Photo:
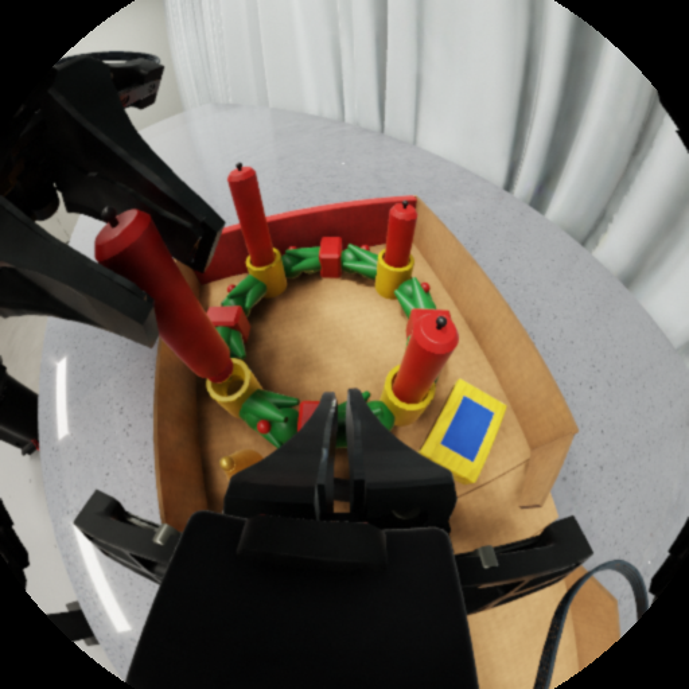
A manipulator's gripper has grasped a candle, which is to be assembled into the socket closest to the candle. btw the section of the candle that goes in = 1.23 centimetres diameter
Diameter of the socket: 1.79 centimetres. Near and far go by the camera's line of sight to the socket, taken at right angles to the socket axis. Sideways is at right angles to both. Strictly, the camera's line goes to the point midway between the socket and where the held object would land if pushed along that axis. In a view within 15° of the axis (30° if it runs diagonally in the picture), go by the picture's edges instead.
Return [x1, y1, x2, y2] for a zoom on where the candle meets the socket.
[130, 260, 300, 430]
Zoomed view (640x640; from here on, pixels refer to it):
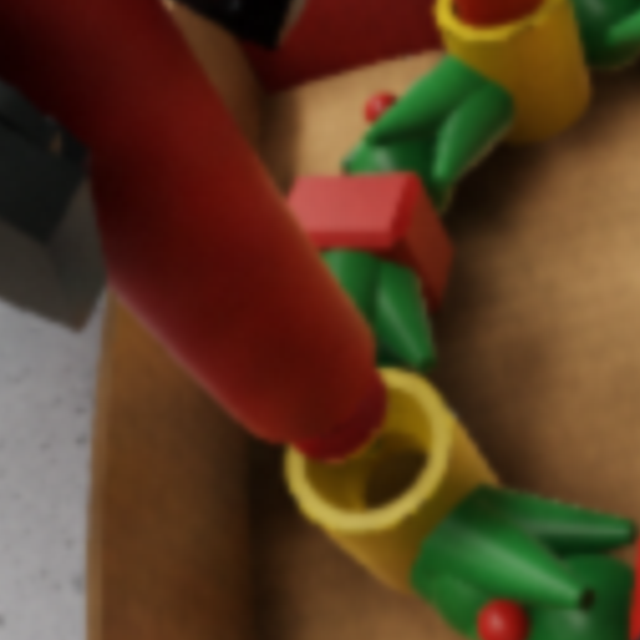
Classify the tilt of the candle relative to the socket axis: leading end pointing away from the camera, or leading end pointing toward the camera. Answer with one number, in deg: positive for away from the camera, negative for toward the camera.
+1
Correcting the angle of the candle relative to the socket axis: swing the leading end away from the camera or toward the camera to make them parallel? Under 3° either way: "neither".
neither
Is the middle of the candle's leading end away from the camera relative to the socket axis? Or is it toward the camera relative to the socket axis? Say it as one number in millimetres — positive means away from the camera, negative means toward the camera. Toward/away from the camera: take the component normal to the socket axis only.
-11
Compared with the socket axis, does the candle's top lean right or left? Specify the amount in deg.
1° left
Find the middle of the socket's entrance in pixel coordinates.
(366, 446)
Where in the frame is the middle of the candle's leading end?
(340, 414)
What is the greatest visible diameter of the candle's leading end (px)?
113
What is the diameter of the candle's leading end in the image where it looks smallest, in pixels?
93
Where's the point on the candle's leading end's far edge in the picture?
(311, 379)
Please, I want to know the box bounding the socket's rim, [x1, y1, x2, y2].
[303, 385, 432, 512]
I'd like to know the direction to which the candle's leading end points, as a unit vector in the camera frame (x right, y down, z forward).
[0.01, 0.51, 0.86]
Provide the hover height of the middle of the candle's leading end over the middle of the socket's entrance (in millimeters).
25
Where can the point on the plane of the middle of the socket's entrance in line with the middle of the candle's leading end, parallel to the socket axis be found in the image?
(417, 503)
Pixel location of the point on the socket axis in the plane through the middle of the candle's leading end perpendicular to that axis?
(287, 351)
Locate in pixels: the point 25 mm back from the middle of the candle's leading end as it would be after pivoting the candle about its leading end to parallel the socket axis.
(235, 282)
